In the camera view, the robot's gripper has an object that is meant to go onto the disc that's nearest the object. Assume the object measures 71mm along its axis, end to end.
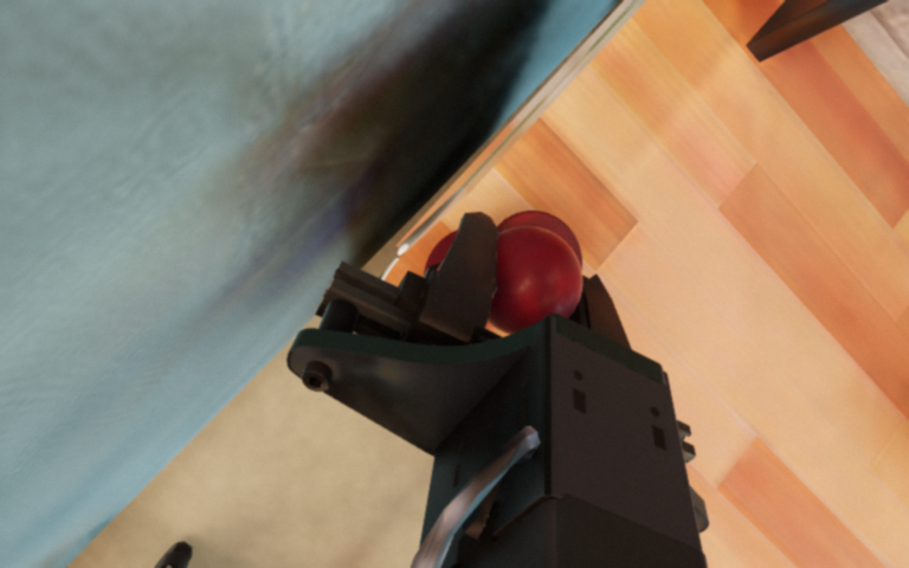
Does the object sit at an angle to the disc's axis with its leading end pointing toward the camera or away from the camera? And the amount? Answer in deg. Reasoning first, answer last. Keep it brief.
If it were straight, the object would be seen about 15° from end-on
It's seen about 15° from end-on
Its back end leans 15 - 15 = 0°
Final answer: 0°

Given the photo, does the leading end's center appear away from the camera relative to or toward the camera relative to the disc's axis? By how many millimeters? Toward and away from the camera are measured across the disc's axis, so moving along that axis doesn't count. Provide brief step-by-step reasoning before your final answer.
Leading end at (475, 280), disc at (534, 263)
Gap along the axis ≈ 0.9 mm
Pushed straight on, it lands at (474, 279)
Its miss has a component of 60.1 px toward the camera
Scale that way ≈ 2.56 px/mm
Offset = 60.1 / 2.56 = 23.5 mm
Final answer: Toward, 23.5 mm

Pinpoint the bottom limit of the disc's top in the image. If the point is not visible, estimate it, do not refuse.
(534, 317)

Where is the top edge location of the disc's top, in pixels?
(534, 209)

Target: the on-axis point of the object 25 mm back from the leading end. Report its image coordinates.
(495, 280)

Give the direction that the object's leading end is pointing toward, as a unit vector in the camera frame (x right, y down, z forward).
[-0.23, -0.02, 0.97]

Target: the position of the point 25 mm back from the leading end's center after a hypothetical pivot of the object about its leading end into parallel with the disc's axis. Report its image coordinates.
(495, 281)
